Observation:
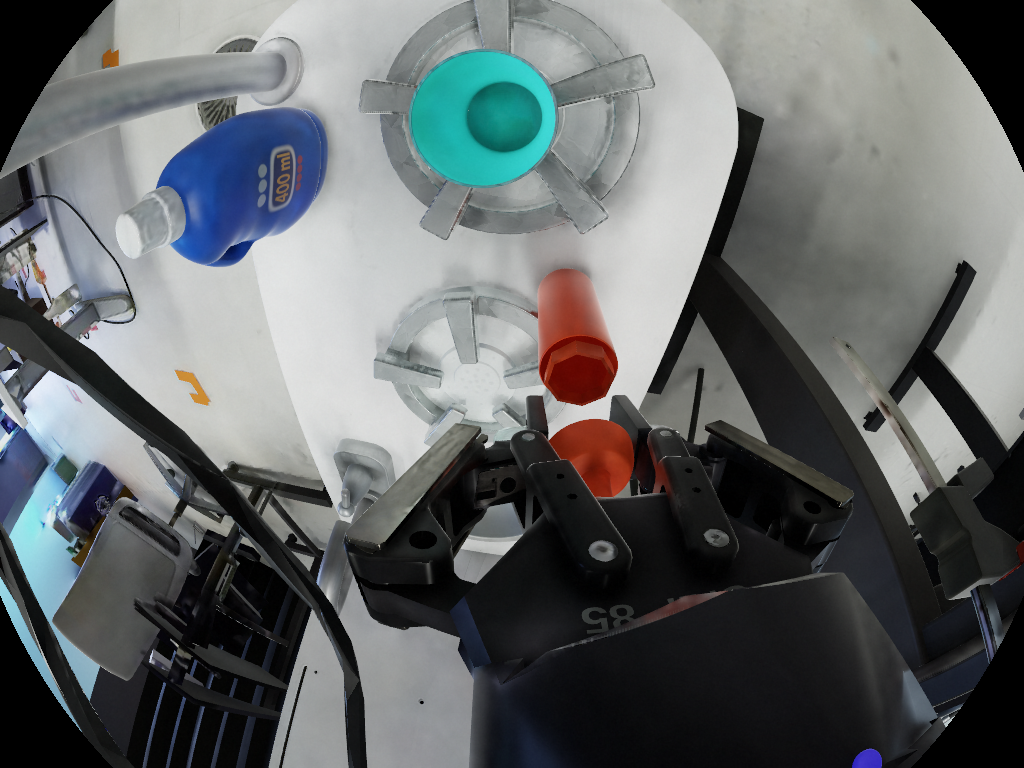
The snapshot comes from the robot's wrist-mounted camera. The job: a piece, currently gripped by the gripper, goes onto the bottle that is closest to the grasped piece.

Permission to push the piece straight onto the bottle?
No. Swing the piece's back end 8 deg left and 9 deg away from the camera, pivoting on its leading end. Move the piece 12.6 mm toward the camera. Then slide it straight on.
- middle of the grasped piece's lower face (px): (587, 456)
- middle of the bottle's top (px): (579, 380)
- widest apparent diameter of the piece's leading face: 92 px
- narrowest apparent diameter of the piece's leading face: 68 px
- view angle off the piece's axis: 43 deg
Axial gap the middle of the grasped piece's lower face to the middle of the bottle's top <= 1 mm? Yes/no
no
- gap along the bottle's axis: 30.2 mm
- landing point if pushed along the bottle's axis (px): (584, 402)
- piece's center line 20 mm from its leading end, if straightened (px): (589, 500)
